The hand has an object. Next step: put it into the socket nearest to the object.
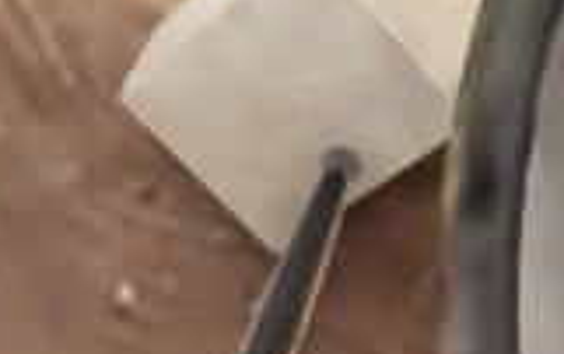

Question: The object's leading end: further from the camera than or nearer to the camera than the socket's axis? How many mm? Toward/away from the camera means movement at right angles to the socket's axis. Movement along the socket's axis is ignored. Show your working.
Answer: Leading end at x=337, y=174, socket at x=340, y=165
Gap along the axis ≈ 0.2 mm
Pushed straight in, it lands at x=337, y=173
Its miss has a component of 8.2 px further from the camera
Scale that way ≈ 4.74 px/mm
Offset = 8.2 / 4.74 = 1.7 mm
Answer: further, 1.7 mm
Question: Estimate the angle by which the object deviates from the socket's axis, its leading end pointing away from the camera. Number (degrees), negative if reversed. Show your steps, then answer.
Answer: Leading end at x=337, y=174
30 mm back along its center line: x=298, y=274
If it were straight, that would be at x=296, y=279
The difference has a component of 5.4 px nearer to the camera
At about 4.71 px/mm, that's 5.4 / 4.71 = 1.1 mm
Its back end leans asin(1.1 / 30) = 2° that way, so its leading end points further from the camera
Answer: 2
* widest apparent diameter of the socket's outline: 44 px
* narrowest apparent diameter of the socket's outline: 37 px
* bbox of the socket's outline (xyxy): [319, 146, 362, 184]
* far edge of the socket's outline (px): x=334, y=182
